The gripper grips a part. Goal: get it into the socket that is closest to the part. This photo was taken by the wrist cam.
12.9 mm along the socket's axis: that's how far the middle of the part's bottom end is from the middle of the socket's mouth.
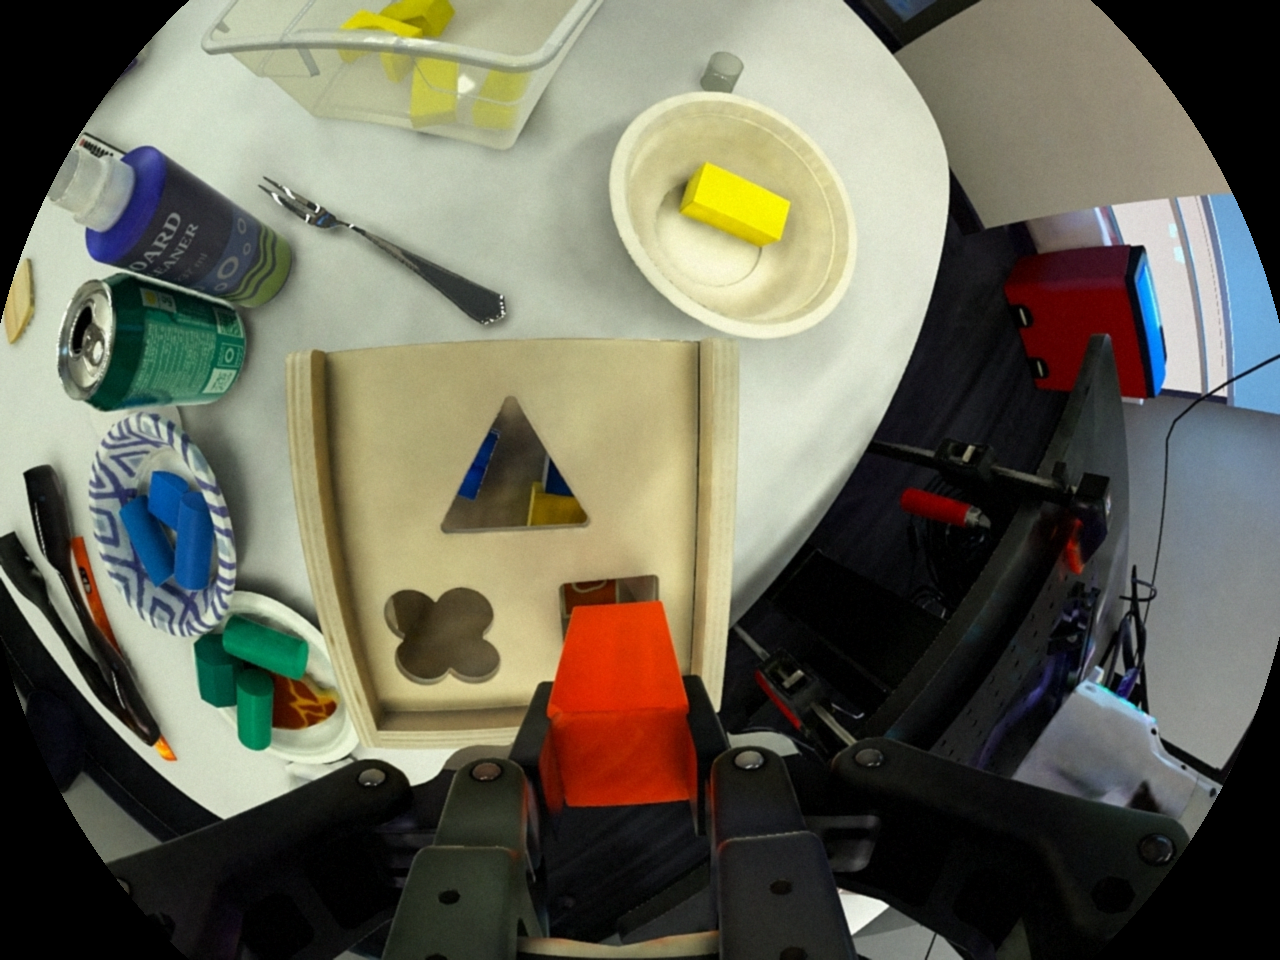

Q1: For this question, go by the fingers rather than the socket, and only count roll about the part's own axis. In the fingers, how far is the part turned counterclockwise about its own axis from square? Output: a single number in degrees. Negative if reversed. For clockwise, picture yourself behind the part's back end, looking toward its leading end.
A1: 1
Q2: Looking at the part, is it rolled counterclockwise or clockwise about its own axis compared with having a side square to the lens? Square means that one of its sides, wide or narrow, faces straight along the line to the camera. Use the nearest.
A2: counterclockwise
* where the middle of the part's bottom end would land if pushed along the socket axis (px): (613, 624)
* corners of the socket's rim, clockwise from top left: (558, 583), (658, 574), (657, 658), (565, 670)
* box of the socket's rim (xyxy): [558, 574, 658, 670]
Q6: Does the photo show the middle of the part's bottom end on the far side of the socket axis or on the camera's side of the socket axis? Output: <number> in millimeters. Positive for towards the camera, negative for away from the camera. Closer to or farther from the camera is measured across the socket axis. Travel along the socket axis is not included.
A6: -0.6
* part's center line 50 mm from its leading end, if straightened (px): (669, 742)
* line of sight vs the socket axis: 31 deg
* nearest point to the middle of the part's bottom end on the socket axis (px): (619, 642)
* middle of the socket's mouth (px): (611, 624)
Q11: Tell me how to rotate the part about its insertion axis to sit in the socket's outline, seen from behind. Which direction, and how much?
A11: Clockwise, 3 degrees
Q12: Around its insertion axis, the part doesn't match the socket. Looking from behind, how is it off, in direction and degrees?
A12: Counter-clockwise by 3°
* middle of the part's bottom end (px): (621, 642)
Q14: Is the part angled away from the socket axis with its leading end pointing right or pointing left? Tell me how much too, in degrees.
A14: right, 10 deg
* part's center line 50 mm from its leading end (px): (624, 735)
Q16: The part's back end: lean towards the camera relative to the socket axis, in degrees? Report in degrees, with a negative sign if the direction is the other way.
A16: 9
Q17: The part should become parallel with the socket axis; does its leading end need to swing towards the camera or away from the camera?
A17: towards
